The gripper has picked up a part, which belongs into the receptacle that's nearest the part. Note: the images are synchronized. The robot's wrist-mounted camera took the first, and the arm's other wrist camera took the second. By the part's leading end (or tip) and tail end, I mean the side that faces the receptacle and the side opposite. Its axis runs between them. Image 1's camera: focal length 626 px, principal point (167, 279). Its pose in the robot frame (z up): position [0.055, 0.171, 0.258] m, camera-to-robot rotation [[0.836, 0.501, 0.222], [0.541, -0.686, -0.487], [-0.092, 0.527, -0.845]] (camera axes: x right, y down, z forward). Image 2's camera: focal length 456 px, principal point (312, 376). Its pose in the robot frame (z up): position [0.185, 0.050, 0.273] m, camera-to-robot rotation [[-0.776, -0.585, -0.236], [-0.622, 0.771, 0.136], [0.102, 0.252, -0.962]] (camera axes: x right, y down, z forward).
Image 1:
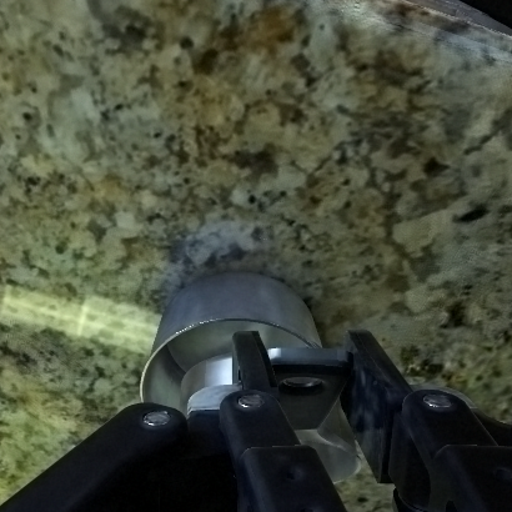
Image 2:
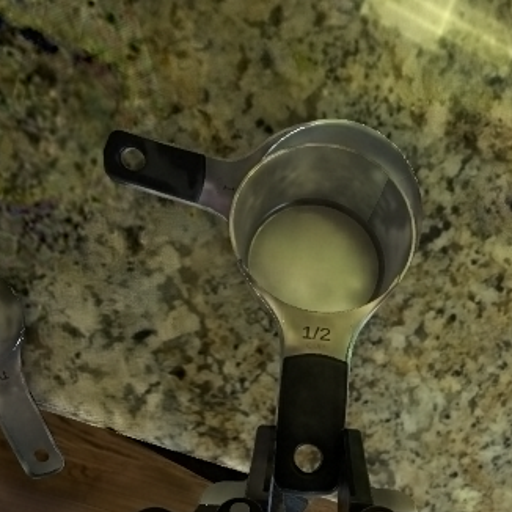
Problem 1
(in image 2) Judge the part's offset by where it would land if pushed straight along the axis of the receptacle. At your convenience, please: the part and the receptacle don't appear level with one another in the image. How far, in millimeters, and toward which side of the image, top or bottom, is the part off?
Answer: Toward the bottom, 20.5 mm

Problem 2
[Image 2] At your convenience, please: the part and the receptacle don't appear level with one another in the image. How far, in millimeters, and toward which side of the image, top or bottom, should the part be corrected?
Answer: Toward the top, 20.5 mm

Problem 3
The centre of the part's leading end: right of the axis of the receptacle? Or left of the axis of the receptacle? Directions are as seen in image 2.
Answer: Left

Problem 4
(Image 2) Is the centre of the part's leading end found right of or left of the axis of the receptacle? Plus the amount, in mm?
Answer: 10.6 mm left

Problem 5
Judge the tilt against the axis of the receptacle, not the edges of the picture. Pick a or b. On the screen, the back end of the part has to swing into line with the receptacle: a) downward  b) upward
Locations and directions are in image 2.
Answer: a

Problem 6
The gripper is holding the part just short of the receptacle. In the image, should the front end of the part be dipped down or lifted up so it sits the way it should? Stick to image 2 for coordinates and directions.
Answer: up

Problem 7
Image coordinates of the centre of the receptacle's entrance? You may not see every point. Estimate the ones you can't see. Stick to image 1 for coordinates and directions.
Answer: (236, 397)

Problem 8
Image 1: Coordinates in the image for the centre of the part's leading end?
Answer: (260, 382)

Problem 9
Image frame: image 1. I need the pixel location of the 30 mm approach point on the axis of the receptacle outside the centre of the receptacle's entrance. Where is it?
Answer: (236, 448)

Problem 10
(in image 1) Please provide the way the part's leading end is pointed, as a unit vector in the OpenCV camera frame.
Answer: [0.05, -0.84, 0.54]

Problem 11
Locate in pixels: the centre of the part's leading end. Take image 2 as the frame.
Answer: (314, 264)

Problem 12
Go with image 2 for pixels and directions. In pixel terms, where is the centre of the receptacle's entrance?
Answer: (334, 220)

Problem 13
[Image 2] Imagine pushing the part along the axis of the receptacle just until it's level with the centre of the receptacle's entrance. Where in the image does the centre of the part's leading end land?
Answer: (311, 264)

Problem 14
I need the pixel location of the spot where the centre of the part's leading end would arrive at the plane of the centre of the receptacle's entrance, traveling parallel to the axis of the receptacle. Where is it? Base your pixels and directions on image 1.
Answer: (259, 361)
